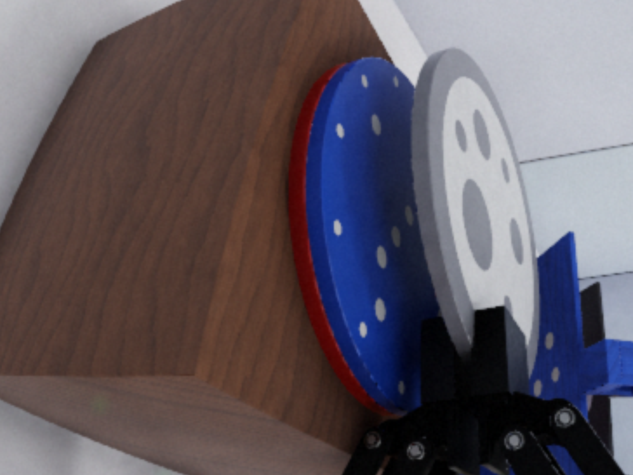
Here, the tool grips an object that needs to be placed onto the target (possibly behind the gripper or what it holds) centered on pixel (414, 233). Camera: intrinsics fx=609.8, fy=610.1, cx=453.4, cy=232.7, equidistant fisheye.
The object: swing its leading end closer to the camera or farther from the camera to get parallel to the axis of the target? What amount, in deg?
closer, 1°
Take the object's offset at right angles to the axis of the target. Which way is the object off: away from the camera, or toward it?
away
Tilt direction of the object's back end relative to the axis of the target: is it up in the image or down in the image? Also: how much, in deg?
up, 1°
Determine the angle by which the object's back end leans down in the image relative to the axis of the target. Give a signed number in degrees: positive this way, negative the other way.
-1
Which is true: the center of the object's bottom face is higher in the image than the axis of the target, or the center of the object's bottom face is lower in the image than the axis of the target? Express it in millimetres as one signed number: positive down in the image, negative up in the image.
-0.6
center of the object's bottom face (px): [482, 220]
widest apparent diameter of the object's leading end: 349 px
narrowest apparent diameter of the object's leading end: 101 px
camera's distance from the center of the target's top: 15.6 cm
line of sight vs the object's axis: 74°
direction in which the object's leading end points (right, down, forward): [-0.93, 0.17, 0.32]
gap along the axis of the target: 15.5 mm
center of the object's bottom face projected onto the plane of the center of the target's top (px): [428, 229]
